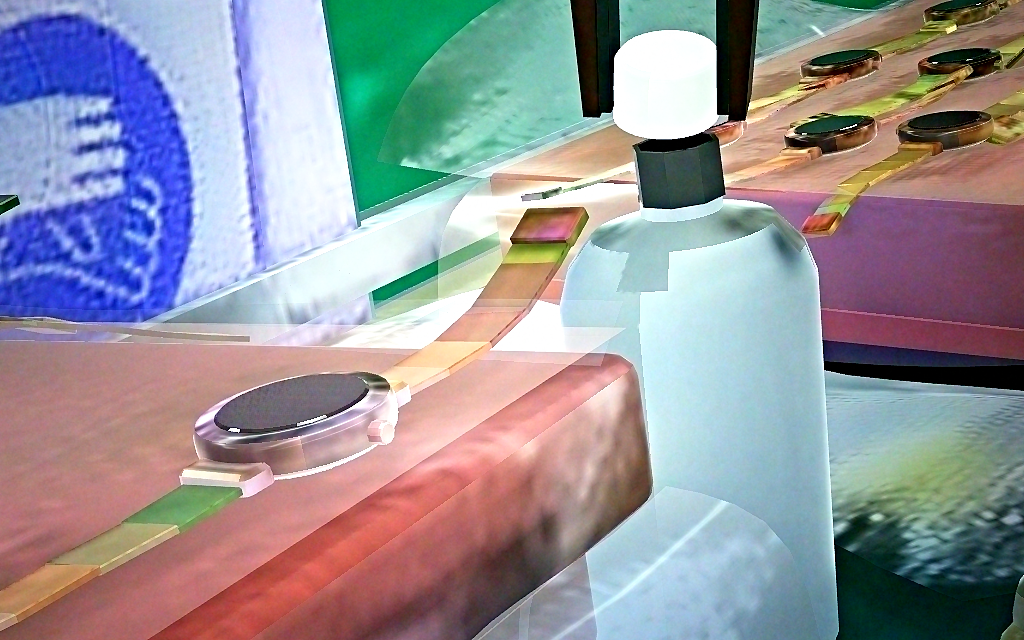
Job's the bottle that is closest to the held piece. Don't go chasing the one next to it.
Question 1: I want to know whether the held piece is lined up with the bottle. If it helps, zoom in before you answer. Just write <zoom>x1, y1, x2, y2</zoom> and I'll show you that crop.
<zoom>600, 0, 800, 200</zoom>
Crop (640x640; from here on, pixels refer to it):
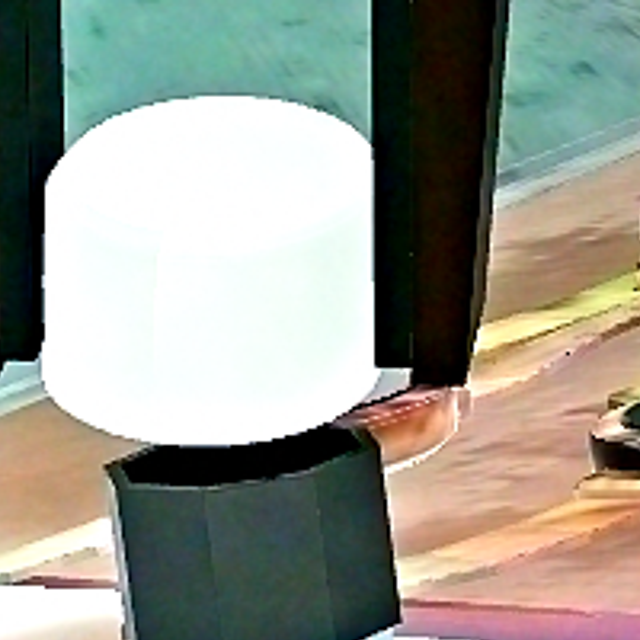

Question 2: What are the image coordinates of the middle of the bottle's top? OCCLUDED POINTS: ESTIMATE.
(238, 455)

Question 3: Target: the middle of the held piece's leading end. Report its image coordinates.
(211, 364)

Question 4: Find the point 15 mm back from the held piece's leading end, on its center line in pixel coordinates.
(208, 200)

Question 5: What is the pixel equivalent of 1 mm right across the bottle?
12.2

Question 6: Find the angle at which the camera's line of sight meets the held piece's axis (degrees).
62 degrees

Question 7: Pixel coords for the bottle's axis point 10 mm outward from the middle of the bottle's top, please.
(222, 337)

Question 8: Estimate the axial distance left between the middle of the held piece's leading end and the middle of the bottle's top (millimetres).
7 mm

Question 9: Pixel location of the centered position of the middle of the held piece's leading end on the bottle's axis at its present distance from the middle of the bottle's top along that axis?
(227, 372)

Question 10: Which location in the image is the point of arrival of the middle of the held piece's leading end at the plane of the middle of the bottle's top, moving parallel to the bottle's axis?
(222, 447)

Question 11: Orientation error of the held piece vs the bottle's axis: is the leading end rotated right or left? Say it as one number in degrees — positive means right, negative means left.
-6

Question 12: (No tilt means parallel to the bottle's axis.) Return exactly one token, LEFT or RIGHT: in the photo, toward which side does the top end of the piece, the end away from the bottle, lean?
RIGHT

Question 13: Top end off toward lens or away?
toward
